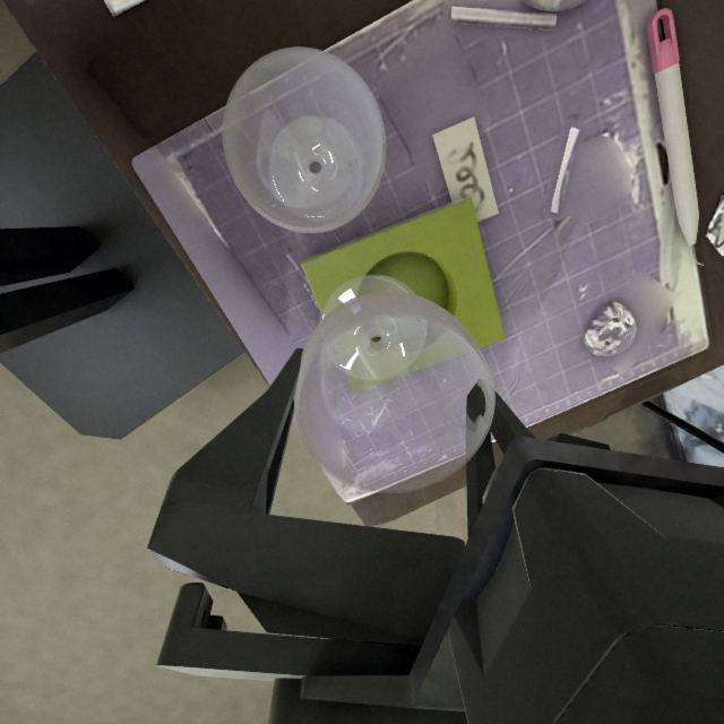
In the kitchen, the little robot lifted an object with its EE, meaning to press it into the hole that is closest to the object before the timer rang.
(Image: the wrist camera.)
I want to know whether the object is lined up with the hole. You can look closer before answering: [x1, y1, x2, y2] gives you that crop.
[180, 230, 500, 550]
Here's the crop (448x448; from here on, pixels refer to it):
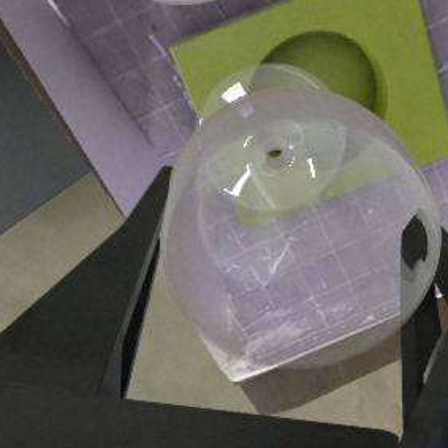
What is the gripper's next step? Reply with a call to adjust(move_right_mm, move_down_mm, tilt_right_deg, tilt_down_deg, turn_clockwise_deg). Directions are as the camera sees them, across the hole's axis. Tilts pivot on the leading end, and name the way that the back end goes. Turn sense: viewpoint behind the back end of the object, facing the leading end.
adjust(27.7, -6.3, 0, -1, 0)
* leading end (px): [270, 140]
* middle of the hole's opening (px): [317, 104]
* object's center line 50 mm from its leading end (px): [282, 180]
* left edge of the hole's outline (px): [246, 105]
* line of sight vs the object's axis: 17 deg
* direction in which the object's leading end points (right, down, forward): [-0.06, -0.36, 0.93]
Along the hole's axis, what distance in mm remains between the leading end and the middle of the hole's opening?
Unclear from this far: probably 23 to 53 mm. A closer look would settle it.
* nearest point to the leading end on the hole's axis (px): [334, 125]
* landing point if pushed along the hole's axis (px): [263, 117]
